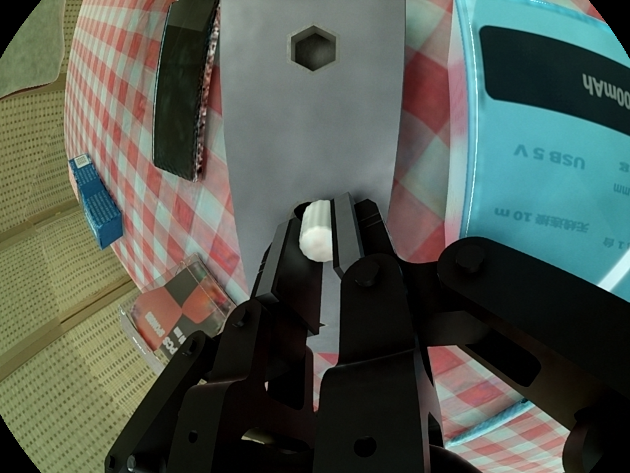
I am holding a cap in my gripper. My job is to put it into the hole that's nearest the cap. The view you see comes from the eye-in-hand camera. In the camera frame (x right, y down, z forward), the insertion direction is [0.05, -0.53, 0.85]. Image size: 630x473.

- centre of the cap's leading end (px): [323, 216]
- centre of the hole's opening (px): [311, 221]
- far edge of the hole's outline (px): [310, 239]
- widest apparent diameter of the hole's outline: 43 px
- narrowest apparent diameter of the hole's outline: 37 px
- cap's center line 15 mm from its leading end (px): [321, 239]
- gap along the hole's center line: 2.6 mm
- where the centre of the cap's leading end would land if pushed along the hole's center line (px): [323, 213]
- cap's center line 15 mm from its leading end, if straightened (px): [322, 237]
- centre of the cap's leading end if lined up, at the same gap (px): [311, 224]
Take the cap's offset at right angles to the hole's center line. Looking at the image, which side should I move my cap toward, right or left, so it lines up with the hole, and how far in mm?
Left, 4.4 mm
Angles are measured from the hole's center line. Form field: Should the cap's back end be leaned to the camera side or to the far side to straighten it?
The back end should be leaned 3.2° to the camera side.
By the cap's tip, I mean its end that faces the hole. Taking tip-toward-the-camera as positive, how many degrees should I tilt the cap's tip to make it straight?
-3.2 degrees
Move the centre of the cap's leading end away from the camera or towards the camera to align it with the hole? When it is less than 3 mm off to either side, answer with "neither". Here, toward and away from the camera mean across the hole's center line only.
away
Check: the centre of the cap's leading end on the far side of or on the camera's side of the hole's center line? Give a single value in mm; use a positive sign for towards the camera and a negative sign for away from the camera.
3.9
